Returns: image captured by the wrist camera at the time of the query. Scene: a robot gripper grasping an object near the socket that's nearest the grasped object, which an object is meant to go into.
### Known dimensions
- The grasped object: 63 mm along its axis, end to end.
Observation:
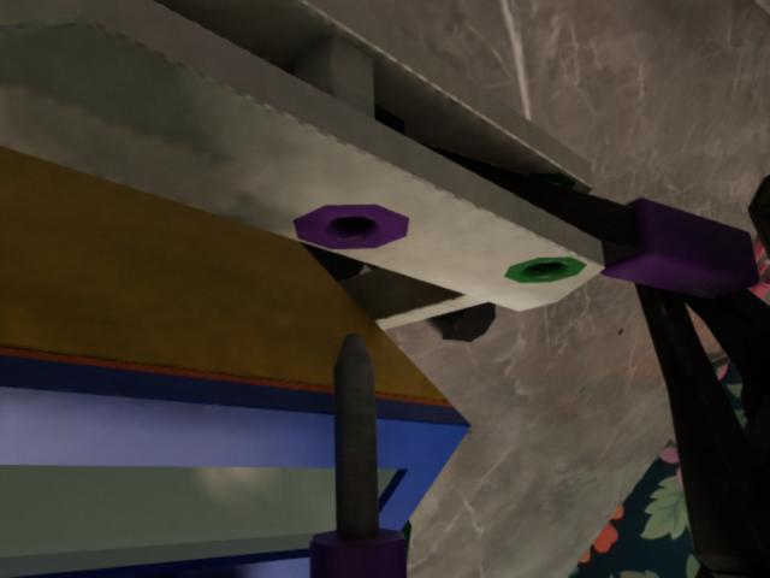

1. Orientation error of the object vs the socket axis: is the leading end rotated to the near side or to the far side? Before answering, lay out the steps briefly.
If it were straight, the object would be seen about 76° from end-on
It's seen about 84° from end-on
Its back end leans 84 - 76 = 8° to the far side, so its leading end points to the near side
=> Near side
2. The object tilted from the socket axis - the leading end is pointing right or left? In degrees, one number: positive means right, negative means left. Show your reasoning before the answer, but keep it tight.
Leading end at (353, 334)
30 mm back along its center line: (358, 549)
If it were straight, that would be at (357, 554)
The difference has a component of 0.7 px right
At about 7.37 px/mm, that's 0.7 / 7.37 = 0.1 mm
Its back end leans asin(0.1 / 30) = 0° that way
=> 0
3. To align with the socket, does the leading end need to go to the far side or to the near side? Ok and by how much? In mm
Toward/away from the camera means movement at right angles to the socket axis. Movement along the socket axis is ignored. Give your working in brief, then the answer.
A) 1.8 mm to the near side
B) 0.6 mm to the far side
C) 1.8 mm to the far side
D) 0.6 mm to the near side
Leading end at (353, 334), socket at (351, 228)
Gap along the axis ≈ 16.0 mm
Pushed straight in, it lands at (351, 232)
Its miss has a component of 4.5 px to the far side
Scale that way ≈ 2.55 px/mm
Offset = 4.5 / 2.55 = 1.8 mm
=> A
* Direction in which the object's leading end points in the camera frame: [-0.03, -0.98, 0.17]
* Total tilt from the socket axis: 8 degrees
